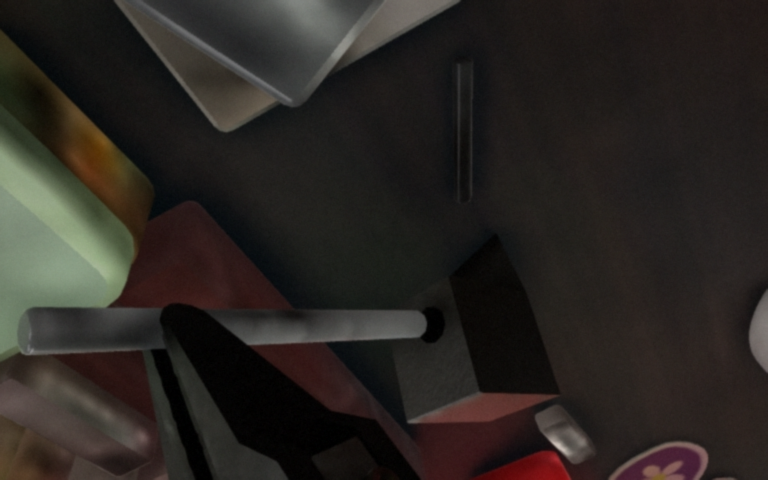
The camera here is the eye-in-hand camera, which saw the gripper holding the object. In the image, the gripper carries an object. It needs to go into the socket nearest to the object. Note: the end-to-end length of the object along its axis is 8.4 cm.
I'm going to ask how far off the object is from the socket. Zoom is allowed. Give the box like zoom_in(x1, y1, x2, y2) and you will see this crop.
zoom_in(300, 230, 470, 400)
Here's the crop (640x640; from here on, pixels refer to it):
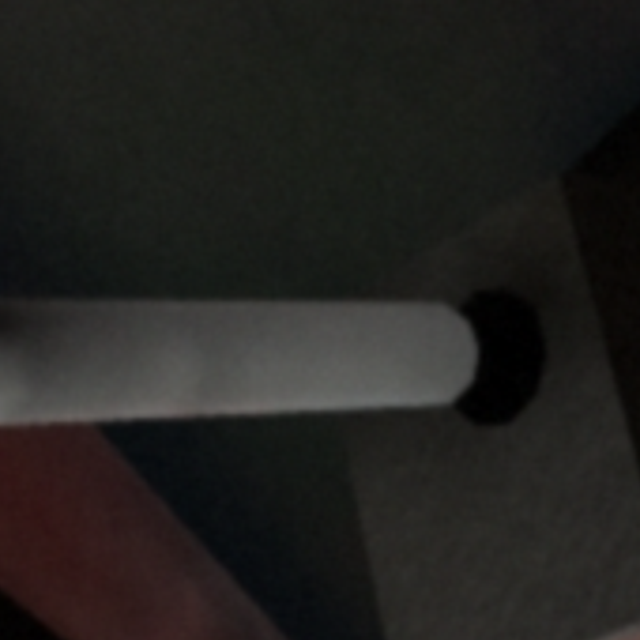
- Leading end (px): x=442, y=354
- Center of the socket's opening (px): x=492, y=356
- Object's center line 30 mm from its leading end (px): x=95, y=360
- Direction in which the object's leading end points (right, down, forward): [0.67, 0.10, 0.74]
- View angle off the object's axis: 38°
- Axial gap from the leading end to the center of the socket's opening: 0.0020 m
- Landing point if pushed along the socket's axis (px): x=464, y=356
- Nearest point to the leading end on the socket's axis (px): x=470, y=353
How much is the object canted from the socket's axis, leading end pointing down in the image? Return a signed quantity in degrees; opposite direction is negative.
-5
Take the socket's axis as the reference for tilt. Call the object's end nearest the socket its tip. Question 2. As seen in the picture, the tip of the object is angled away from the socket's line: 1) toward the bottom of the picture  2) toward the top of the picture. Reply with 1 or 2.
2
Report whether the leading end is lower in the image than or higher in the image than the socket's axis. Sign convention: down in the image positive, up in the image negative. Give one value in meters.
0.0003
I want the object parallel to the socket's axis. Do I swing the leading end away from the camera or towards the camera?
Towards
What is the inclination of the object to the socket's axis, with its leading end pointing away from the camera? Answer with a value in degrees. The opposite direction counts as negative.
6
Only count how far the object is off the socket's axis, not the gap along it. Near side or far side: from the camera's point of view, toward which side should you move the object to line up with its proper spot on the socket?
Near side
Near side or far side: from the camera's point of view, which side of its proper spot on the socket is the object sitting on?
Far side
